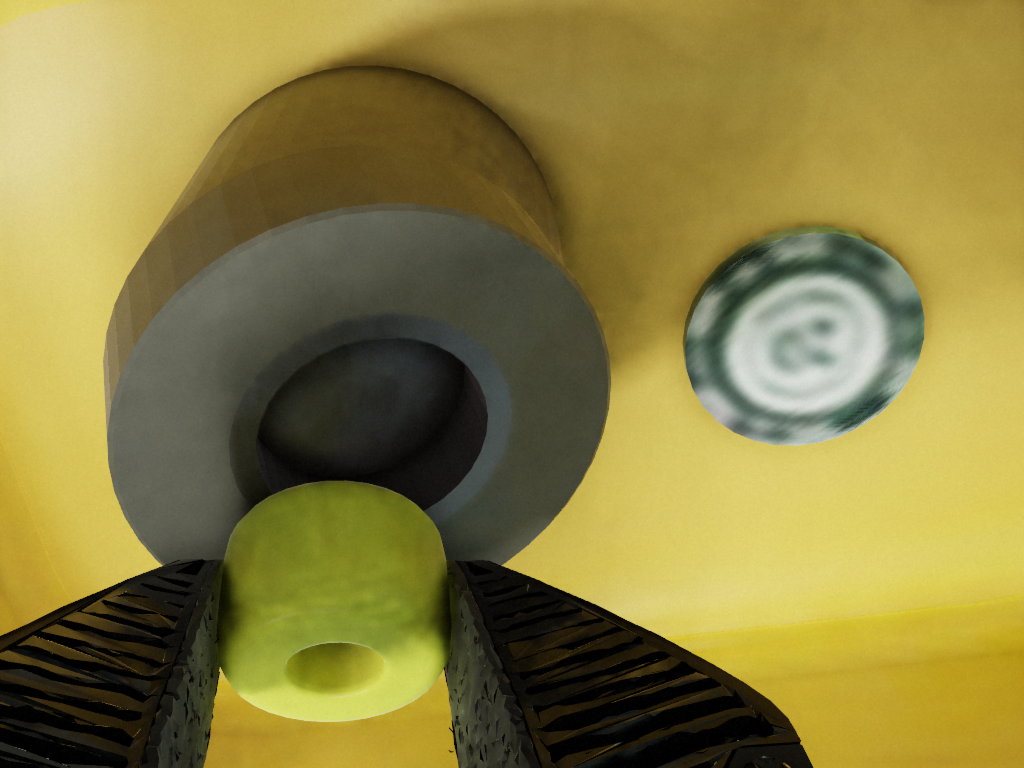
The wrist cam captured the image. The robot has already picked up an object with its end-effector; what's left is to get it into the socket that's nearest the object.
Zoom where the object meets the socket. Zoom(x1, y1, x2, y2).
zoom(120, 250, 610, 740)
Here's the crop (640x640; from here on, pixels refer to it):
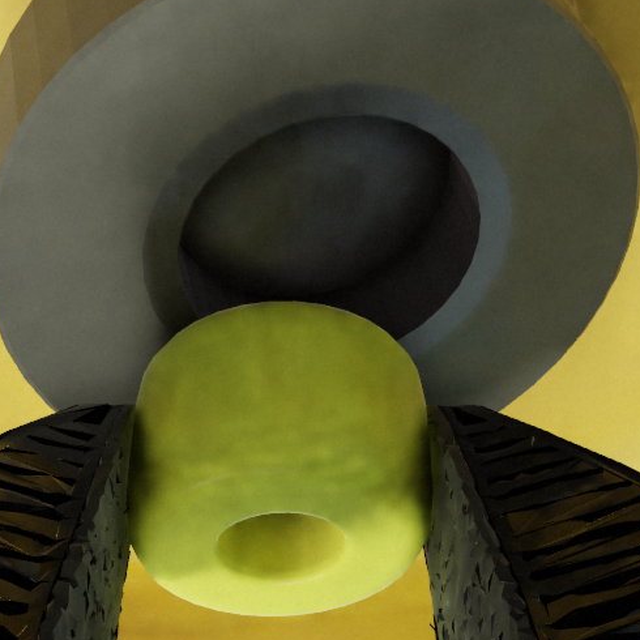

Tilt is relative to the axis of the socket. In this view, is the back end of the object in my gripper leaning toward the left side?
Yes

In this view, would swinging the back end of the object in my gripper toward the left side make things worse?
Yes

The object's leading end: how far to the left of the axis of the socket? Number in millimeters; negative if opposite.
+8.7

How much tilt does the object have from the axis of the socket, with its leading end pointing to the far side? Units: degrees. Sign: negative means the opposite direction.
-9

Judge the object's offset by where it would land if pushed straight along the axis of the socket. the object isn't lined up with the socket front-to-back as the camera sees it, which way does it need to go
forward, toward the camera
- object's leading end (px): [282, 379]
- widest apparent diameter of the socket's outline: 309 px
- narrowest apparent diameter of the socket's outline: 240 px
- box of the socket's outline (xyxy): [178, 113, 480, 363]
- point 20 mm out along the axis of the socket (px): [379, 376]
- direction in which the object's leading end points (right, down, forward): [-0.10, -0.71, 0.69]
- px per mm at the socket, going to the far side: 8.0
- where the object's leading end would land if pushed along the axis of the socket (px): [272, 343]
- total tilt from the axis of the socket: 16°
